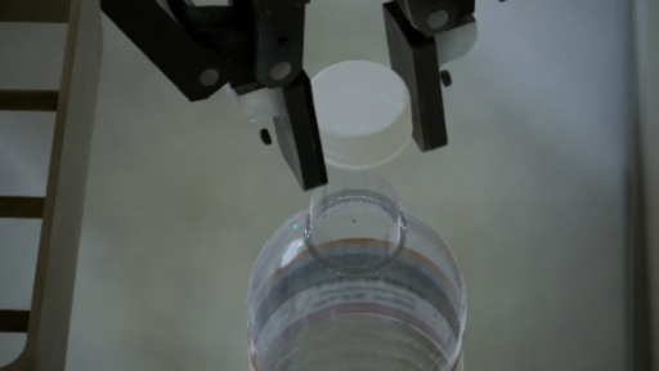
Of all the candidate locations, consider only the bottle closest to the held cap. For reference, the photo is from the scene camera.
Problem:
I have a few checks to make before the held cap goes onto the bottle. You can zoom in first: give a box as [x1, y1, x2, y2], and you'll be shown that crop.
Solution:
[180, 30, 510, 360]
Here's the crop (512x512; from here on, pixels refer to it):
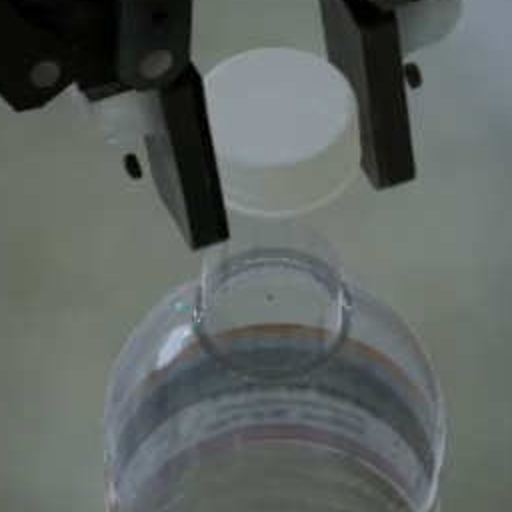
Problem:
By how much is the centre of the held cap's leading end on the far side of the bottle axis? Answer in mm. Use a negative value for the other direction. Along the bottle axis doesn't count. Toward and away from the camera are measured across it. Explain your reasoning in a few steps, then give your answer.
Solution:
Lower end at (275, 155), bottle at (272, 308)
Gap along the axis ≈ 43.4 mm
Pushed straight on, it lands at (276, 307)
Its miss has a component of 1.5 px to the far side
Scale that way ≈ 4.57 px/mm
Offset = 1.5 / 4.57 = 0.3 mm
=> +0.3
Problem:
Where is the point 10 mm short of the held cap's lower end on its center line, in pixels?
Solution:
(274, 114)
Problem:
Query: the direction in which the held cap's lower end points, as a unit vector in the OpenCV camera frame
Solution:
[0.03, 0.65, 0.76]
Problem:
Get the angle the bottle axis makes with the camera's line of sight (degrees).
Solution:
36
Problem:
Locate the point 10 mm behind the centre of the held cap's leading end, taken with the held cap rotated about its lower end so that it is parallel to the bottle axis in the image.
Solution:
(275, 117)
